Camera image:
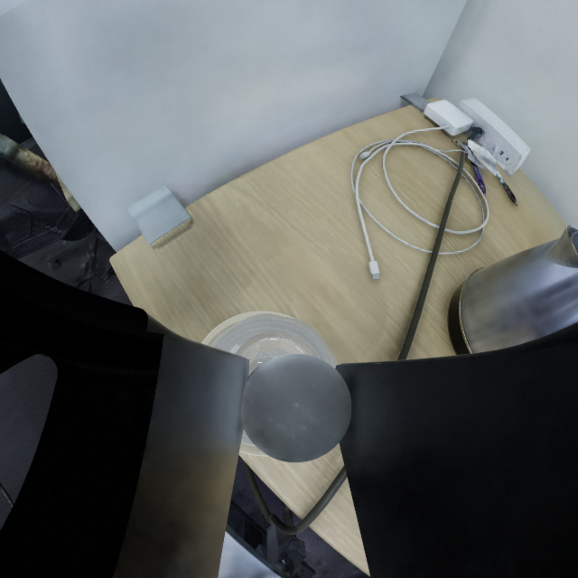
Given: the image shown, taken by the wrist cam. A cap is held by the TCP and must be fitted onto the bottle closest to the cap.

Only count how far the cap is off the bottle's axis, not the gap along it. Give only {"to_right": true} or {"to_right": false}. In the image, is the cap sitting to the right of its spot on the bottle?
{"to_right": true}
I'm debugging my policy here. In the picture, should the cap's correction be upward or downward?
Upward
